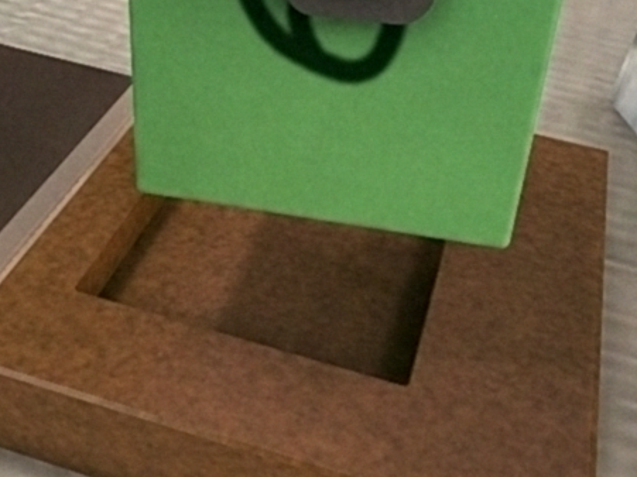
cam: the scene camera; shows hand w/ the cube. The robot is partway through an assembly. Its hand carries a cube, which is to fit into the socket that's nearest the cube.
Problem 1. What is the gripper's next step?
Swing the cube's back end 5° right and 8° towards the camera, pivoting on its leading end. Shift the cube 10.4 mm left and 2.1 mm away from the camera. Then guide it straight in.

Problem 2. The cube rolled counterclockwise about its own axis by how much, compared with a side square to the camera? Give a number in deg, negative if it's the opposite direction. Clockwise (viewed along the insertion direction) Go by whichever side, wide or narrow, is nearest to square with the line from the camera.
-9
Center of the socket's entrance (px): [283, 237]
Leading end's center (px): [349, 149]
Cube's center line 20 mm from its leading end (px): [359, 49]
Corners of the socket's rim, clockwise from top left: [191, 127], [458, 194], [408, 387], [73, 289]
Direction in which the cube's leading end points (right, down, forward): [-0.02, 0.82, 0.57]
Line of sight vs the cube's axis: 67°

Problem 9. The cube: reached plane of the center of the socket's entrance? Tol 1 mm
No
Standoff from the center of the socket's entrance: 26.0 mm
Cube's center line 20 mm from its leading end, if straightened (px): [368, 56]
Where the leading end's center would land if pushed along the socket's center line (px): [328, 251]
